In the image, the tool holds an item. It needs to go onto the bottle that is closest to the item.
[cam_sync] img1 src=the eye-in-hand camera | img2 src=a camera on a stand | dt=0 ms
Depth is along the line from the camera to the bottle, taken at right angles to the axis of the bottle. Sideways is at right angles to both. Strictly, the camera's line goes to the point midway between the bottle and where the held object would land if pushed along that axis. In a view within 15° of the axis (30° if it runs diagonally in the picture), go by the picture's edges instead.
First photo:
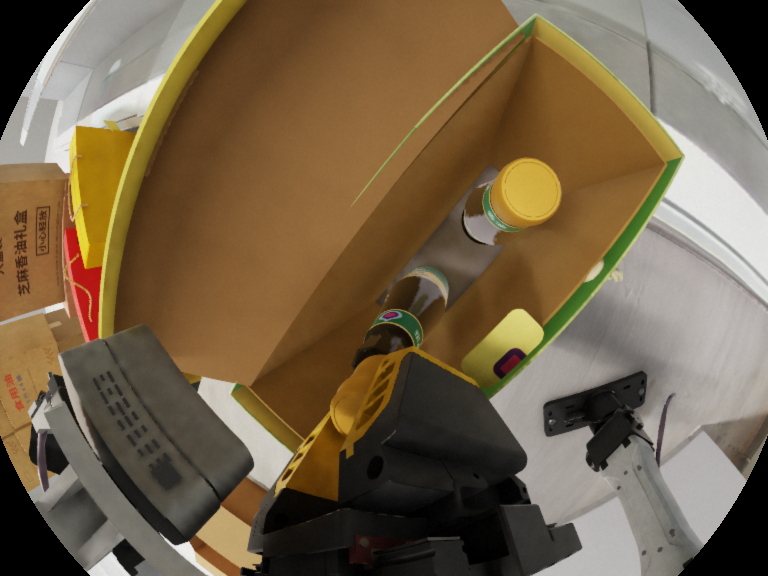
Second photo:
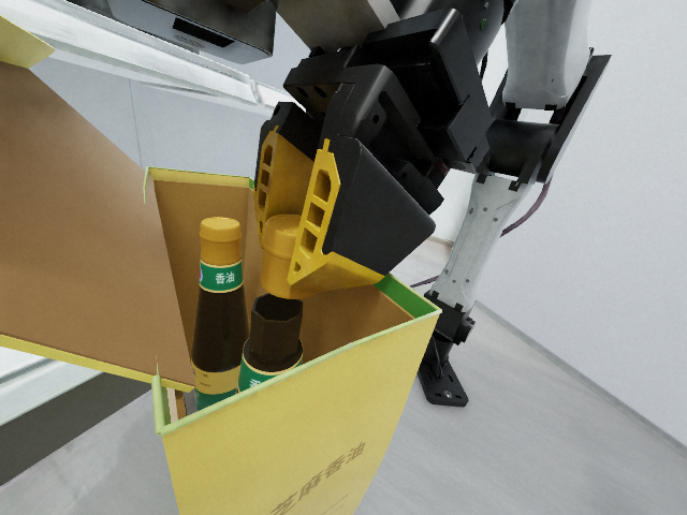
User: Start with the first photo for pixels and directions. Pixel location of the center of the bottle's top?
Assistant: [374, 368]
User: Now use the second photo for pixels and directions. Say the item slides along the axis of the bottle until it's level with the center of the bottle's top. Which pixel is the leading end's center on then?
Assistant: [289, 298]
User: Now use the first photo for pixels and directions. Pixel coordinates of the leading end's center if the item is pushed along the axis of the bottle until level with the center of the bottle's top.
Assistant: [390, 373]
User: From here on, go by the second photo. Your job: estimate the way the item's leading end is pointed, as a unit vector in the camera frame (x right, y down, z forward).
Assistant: [-0.19, 0.88, 0.43]
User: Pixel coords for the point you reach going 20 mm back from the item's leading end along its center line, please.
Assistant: [295, 248]
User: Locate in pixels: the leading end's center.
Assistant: [291, 280]
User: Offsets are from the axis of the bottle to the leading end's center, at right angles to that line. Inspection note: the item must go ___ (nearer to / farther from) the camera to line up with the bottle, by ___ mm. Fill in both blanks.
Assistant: Nearer to, 7.8 mm
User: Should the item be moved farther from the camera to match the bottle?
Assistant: No
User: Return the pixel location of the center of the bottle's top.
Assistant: [278, 306]
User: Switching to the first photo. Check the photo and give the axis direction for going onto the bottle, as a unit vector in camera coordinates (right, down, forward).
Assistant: [0.27, -0.18, 0.95]
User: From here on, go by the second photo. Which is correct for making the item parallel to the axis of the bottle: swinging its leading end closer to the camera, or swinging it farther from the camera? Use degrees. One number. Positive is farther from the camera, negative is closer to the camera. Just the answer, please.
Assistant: -1.0
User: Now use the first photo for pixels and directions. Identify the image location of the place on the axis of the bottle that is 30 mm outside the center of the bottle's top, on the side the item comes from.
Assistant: [355, 395]
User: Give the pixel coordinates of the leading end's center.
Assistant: [385, 383]
